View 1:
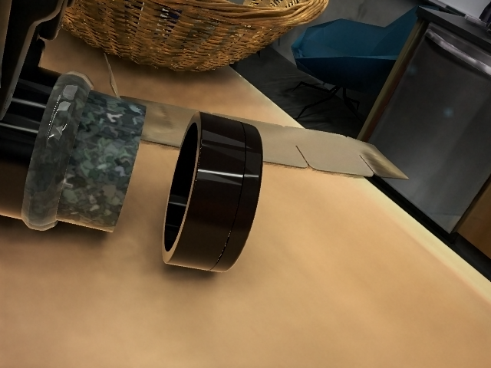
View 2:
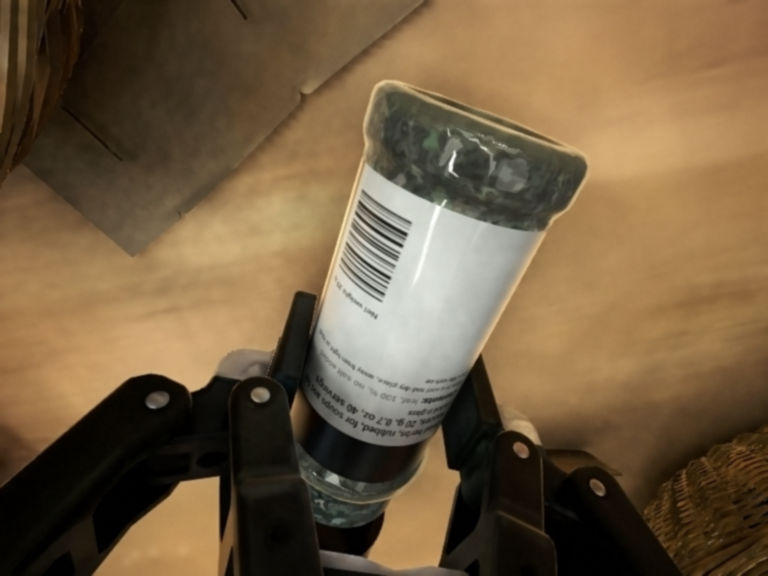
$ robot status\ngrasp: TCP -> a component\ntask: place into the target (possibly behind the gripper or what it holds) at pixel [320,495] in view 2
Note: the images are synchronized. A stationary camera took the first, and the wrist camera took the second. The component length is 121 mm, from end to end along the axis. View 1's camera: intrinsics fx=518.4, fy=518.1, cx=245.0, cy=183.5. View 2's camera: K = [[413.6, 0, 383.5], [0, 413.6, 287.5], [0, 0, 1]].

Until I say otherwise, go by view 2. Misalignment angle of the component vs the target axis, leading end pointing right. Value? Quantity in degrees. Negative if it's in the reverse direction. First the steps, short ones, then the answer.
Leading end at [339, 468]
50 mm back along its center line: [383, 362]
If it were straight, that would be at [381, 357]
The difference has a component of 3.8 px right
At about 3.37 px/mm, that's 3.8 / 3.37 = 1.1 mm
Its rear end leans asin(1.1 / 50) = 1° that way, so its leading end points left
Final answer: -1
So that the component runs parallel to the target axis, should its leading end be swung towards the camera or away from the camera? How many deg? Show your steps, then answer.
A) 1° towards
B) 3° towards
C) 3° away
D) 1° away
If it were straight, the component would be seen about 41° from end-on
It's seen about 38° from end-on
Its rear end leans 41 - 38 = 3° towards the camera, so its leading end points away from the camera
Final answer: B
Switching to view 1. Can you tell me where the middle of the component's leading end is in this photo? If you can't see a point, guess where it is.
[128, 168]
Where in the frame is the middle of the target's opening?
[179, 186]
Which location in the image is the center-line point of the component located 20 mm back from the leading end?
[63, 151]
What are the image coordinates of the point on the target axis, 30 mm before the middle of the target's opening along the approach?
[84, 166]
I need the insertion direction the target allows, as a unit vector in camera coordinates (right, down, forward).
[0.94, 0.21, 0.26]
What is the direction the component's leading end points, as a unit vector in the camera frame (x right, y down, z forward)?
[0.93, 0.25, 0.28]
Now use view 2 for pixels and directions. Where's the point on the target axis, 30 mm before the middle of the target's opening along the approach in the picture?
[341, 438]
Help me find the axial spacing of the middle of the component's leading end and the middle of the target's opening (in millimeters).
16.9
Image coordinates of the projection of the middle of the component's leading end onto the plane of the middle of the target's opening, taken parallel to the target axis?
[327, 498]
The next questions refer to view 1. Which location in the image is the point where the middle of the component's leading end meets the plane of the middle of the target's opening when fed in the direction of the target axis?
[180, 179]
